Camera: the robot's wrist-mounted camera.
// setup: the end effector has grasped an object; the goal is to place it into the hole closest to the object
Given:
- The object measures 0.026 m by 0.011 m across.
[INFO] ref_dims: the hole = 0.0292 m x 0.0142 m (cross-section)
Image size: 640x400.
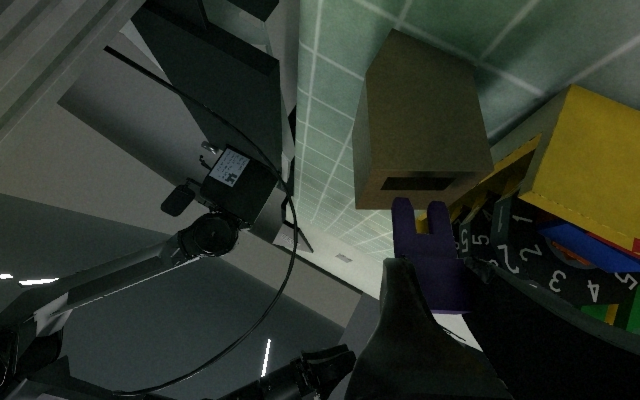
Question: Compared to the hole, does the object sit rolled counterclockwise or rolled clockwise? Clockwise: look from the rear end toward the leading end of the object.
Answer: clockwise

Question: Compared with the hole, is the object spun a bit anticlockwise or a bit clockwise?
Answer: clockwise

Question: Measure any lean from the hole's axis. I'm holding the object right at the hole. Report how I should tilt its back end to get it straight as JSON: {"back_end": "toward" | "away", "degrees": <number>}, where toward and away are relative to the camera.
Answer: {"back_end": "away", "degrees": 6}

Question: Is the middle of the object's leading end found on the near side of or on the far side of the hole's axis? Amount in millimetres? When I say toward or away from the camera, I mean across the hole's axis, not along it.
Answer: far side, 6.4 mm

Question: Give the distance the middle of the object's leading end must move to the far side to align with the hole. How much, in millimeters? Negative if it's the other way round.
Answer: -6.4

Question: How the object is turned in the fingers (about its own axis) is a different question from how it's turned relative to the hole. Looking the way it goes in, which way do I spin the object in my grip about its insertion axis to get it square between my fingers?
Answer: Counterclockwise

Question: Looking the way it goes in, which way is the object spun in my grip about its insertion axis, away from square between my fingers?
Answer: Clockwise

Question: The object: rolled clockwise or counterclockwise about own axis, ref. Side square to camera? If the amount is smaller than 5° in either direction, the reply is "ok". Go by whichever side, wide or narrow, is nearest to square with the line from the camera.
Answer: clockwise
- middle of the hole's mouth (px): [417, 184]
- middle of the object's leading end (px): [418, 200]
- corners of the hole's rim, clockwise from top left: [387, 177], [457, 177], [443, 190], [380, 190]
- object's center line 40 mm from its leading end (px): [430, 292]
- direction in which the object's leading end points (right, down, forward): [0.03, -0.90, 0.44]
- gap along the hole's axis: 5.2 mm
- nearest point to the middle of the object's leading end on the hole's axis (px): [418, 195]
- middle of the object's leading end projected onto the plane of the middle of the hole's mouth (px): [417, 189]
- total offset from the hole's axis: 6.4 mm
